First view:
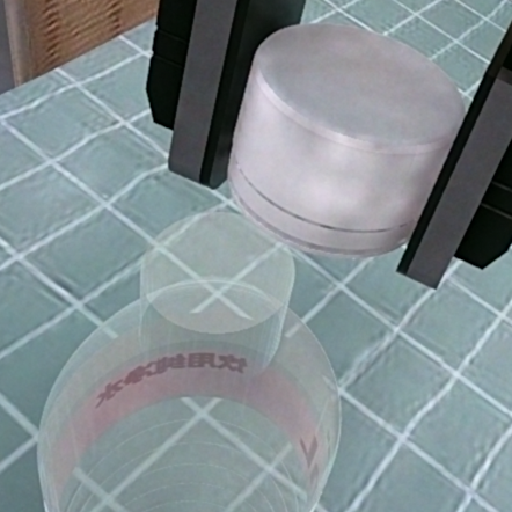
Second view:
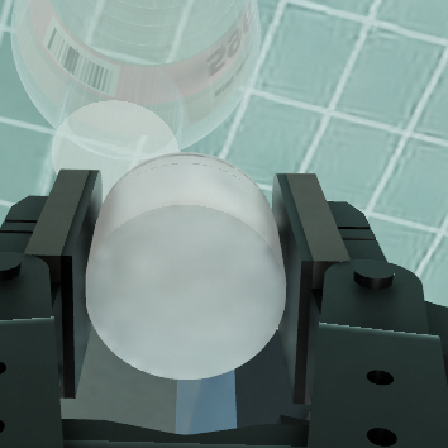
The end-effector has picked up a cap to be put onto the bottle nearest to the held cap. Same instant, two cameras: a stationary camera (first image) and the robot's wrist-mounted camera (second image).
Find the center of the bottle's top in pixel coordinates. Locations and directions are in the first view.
(220, 268)
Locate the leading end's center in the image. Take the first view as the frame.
(329, 187)
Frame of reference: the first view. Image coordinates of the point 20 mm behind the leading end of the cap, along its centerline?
(364, 82)
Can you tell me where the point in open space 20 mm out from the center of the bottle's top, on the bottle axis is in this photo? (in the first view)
(230, 196)
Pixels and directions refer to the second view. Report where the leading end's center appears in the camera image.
(185, 234)
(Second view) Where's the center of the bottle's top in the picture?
(115, 157)
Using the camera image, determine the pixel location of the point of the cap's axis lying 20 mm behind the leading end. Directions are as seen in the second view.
(185, 293)
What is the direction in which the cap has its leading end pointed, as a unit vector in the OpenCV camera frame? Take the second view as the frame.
[0.03, -0.32, 0.95]
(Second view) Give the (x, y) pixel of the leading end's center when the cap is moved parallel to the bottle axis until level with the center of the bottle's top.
(188, 149)
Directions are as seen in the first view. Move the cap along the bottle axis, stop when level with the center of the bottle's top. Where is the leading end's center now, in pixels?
(301, 292)
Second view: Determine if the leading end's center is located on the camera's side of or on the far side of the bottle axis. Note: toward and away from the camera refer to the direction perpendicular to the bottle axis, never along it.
Camera's side
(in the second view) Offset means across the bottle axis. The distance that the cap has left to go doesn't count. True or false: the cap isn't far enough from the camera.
True
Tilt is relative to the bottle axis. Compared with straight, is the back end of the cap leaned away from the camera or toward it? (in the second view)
Toward the camera
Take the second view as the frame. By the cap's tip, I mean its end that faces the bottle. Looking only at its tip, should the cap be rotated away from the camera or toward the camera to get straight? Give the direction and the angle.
Toward the camera, 9.7°
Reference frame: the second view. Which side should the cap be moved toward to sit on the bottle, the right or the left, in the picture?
left
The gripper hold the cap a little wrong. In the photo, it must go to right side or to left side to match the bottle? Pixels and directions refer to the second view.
Left side
